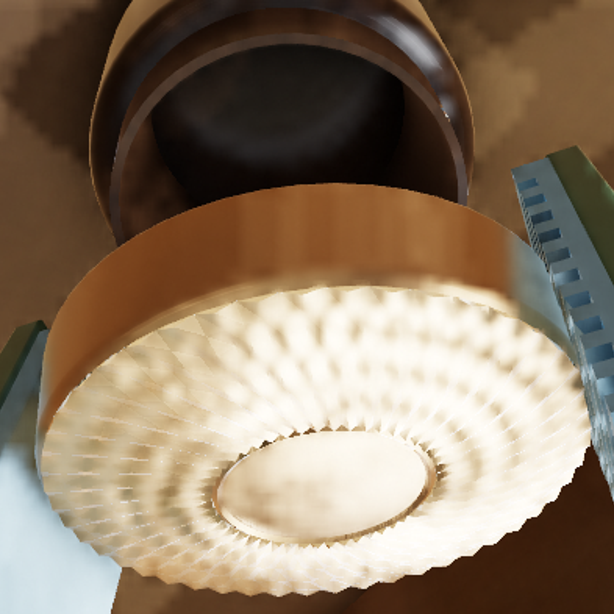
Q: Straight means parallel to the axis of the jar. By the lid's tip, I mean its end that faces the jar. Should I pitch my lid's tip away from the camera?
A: Yes.
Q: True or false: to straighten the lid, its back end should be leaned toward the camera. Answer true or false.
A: true
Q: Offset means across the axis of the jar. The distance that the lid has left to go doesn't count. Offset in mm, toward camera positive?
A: -3.4 mm
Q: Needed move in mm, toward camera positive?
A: 3.4 mm
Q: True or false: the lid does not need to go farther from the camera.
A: True
